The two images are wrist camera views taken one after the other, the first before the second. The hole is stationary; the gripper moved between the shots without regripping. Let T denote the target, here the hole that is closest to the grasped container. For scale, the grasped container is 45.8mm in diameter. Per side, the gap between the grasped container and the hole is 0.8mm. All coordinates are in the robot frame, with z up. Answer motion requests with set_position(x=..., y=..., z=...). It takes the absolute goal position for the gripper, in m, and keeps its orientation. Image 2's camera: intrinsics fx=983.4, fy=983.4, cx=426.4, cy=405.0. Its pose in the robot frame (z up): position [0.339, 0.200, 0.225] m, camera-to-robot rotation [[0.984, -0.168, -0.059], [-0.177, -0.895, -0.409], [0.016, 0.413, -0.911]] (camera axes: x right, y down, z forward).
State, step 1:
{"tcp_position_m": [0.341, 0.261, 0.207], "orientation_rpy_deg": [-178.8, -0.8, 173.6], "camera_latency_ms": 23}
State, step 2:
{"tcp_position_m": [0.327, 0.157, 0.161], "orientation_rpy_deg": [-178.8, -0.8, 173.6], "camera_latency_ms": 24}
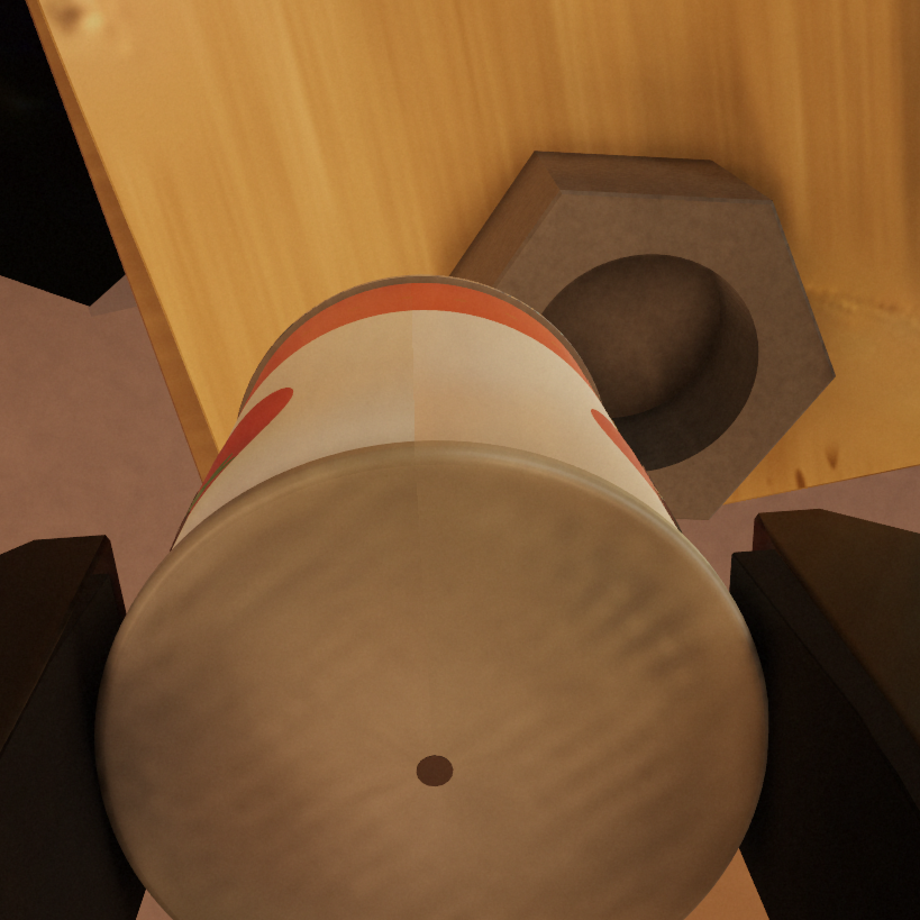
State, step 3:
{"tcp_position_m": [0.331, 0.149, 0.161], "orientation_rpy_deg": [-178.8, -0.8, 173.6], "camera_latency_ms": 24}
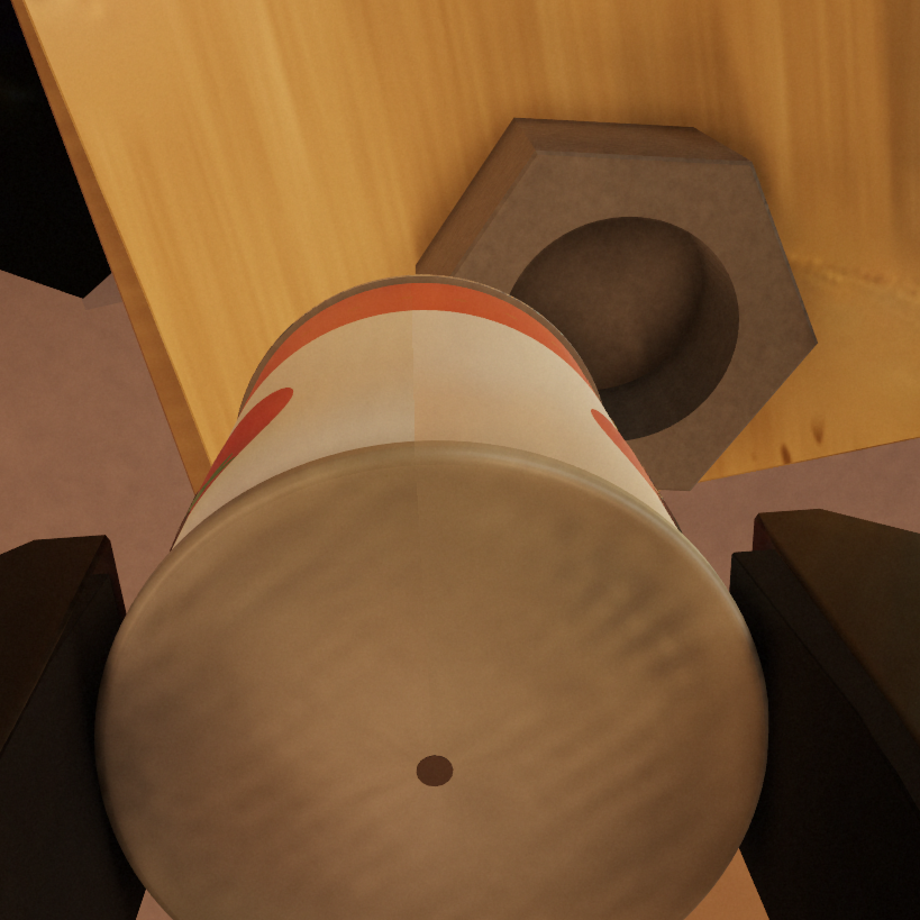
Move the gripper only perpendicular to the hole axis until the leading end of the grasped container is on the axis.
set_position(x=0.368, y=0.130, z=0.161)
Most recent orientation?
[-178.8, -0.8, 173.6]
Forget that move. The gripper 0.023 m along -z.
set_position(x=0.331, y=0.149, z=0.138)
